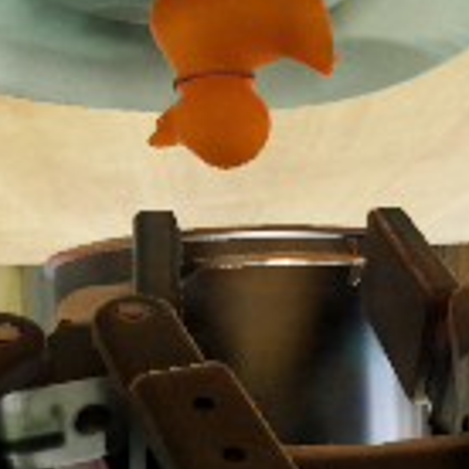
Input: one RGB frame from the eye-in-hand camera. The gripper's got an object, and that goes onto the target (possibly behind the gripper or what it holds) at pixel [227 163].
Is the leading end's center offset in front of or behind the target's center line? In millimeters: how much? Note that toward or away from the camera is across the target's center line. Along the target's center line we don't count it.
Hard to tell from this view: somewhere between 7.0 mm in front and 10.0 mm behind. I'd look again from closer, or from another side.

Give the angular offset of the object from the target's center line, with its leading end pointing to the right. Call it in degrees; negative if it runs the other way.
1

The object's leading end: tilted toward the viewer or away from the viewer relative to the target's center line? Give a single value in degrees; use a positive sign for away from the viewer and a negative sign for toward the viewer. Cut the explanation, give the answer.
3

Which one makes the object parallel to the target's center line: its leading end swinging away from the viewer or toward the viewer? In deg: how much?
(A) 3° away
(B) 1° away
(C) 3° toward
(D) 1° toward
C

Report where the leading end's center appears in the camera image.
(236, 263)

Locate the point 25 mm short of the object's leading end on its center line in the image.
(239, 363)

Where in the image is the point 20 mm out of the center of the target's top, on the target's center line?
(232, 241)

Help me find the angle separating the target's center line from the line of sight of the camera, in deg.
77°

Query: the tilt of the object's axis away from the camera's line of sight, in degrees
80°

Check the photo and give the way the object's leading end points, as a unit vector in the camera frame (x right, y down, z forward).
[-0.02, -0.95, 0.31]

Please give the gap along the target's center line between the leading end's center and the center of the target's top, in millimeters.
25.7 mm

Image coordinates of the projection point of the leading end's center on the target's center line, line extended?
(233, 263)

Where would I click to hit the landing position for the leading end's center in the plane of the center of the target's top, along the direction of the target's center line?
(230, 163)
